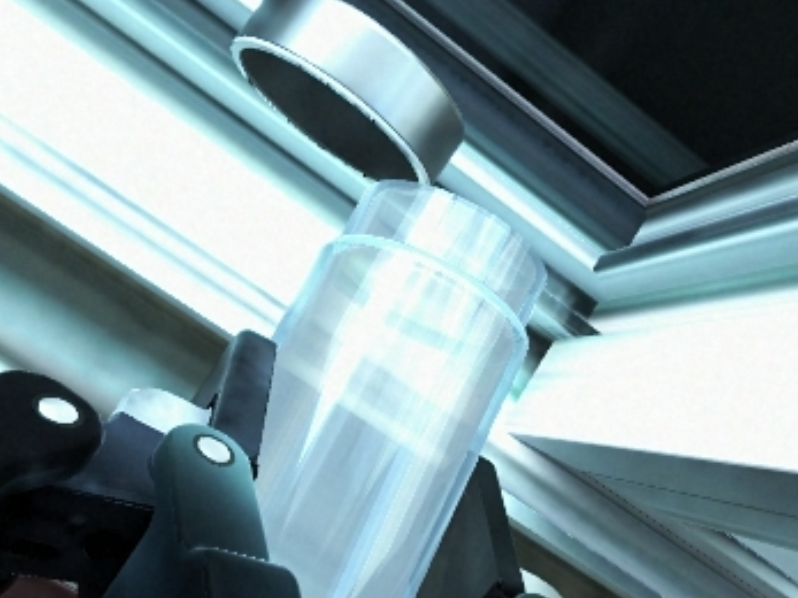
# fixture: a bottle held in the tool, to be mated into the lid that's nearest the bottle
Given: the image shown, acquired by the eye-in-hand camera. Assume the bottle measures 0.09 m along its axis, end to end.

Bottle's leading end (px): (453, 241)
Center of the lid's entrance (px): (330, 123)
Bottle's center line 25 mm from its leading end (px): (398, 355)
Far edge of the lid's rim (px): (323, 148)
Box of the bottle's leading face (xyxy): [362, 179, 547, 295]
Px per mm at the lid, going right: 5.5
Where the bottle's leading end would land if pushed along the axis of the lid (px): (468, 219)
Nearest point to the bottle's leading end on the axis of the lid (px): (314, 145)
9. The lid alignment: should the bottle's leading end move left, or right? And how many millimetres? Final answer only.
31.4 mm left
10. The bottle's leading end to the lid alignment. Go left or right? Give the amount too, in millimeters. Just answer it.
31.4 mm left
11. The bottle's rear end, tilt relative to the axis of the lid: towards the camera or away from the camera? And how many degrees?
11° towards
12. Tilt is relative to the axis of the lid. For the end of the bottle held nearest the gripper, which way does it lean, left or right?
right
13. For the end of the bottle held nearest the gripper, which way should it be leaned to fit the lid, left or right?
left
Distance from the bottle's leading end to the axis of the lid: 31.5 mm
